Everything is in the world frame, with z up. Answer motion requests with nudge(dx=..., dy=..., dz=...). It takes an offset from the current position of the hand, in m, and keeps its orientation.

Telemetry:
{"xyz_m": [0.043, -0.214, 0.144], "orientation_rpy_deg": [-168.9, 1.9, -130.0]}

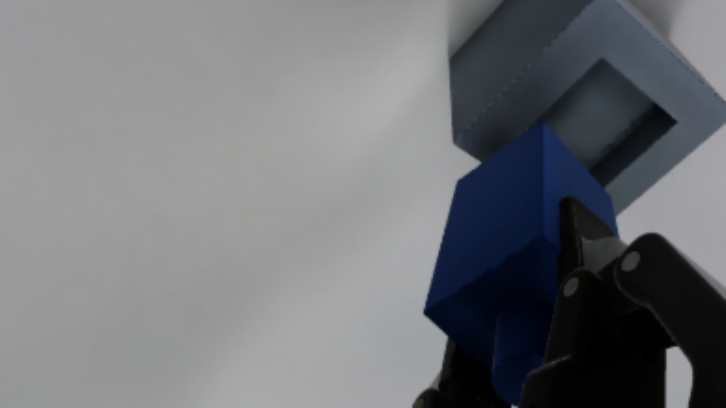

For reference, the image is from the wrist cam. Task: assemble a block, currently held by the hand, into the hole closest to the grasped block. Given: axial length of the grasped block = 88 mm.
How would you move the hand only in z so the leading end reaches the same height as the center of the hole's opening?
nudge(dx=0.000, dy=0.000, dz=-0.024)

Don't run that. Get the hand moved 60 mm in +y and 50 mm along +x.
nudge(dx=0.050, dy=0.060, dz=0.000)

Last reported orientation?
[-168.9, 1.9, -130.0]
